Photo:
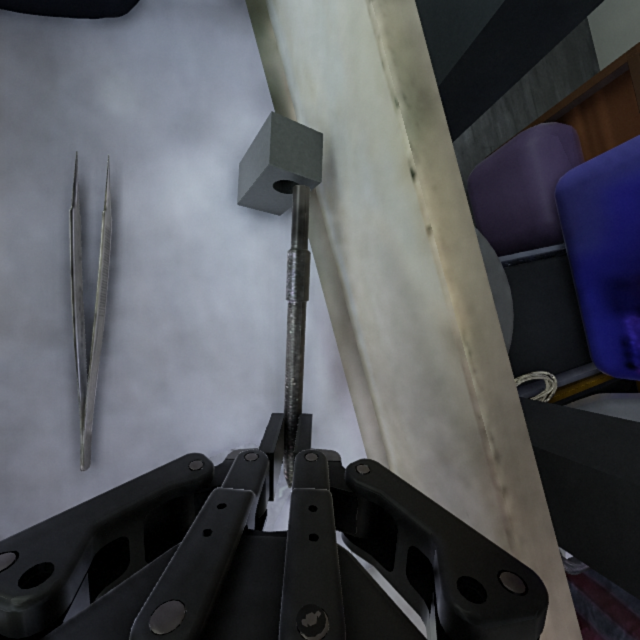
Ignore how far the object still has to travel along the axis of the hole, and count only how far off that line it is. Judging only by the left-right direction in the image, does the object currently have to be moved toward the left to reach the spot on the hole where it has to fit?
Yes

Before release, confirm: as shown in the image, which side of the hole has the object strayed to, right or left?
Right

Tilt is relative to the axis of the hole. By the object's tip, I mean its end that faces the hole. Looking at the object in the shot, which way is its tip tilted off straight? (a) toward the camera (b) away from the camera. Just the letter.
a

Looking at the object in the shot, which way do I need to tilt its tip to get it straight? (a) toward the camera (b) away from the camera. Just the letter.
b

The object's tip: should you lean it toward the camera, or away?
away

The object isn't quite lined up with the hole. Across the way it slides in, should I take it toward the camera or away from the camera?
away

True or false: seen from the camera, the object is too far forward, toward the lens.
True
